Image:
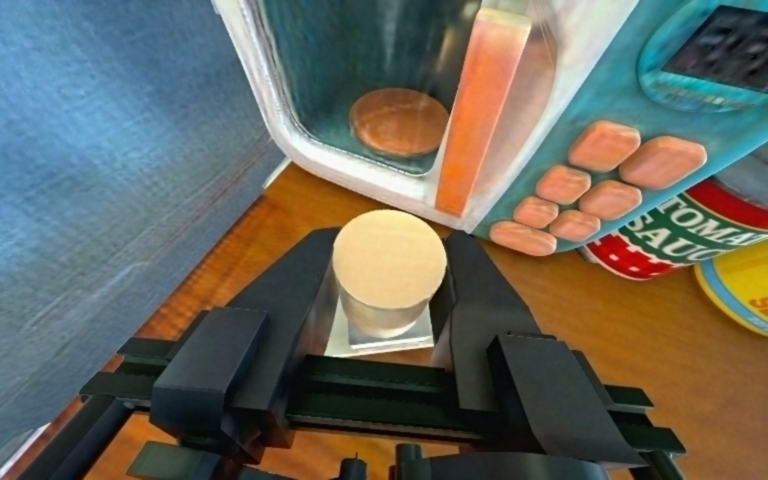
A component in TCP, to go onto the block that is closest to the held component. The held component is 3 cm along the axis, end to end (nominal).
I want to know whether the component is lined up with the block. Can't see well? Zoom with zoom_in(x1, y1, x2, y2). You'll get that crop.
zoom_in(280, 220, 460, 400)
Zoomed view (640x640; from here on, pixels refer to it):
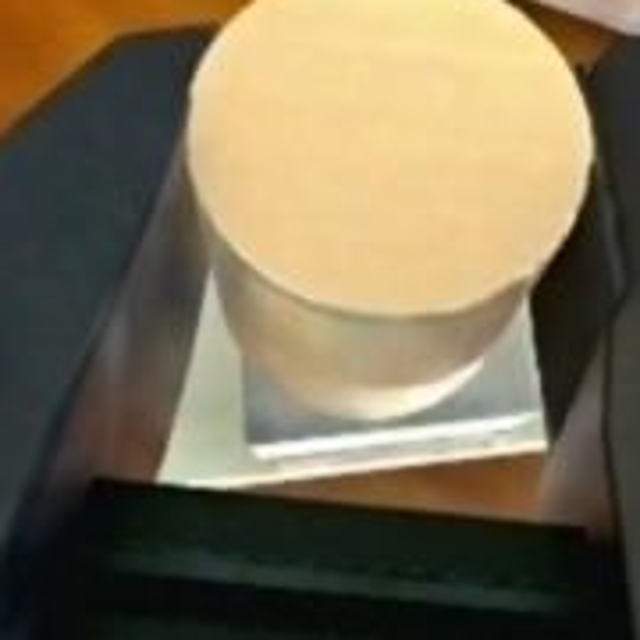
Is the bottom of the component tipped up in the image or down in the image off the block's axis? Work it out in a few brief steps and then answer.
Bottom at [364, 266]
20 mm back along its center line: [380, 176]
If it were straight, that would be at [376, 198]
The difference has a component of 21.6 px up in the image
At about 11.59 px/mm, that's 21.6 / 11.59 = 1.9 mm
Its upper end leans asin(1.9 / 20) = 5° that way, so its bottom points down in the image
=> Down
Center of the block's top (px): [380, 285]
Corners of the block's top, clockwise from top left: [232, 170], [494, 149], [545, 414], [243, 449]
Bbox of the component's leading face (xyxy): [218, 139, 508, 420]
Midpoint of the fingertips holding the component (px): [384, 104]
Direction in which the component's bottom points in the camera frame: [-0.07, 0.56, 0.83]
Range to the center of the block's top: 9.6 cm
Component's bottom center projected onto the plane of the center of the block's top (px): [361, 285]
